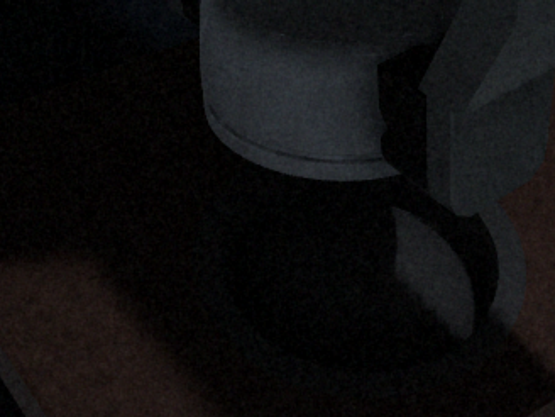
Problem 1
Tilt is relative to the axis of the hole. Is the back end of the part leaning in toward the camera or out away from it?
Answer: away
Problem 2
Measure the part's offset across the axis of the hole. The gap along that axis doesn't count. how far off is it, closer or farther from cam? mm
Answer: farther, 11 mm
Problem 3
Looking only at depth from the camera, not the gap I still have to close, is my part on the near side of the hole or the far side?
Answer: It's on the far side.
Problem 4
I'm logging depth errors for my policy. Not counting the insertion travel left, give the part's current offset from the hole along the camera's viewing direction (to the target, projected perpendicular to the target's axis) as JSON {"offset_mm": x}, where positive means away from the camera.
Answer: {"offset_mm": 11}
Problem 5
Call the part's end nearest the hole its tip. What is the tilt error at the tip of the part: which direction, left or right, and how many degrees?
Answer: Right, 3.4°
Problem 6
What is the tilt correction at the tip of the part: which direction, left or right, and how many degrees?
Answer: Left, 3.4°
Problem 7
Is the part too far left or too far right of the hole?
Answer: left
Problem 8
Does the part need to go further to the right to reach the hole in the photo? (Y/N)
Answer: Y
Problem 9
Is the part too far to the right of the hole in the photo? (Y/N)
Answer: N
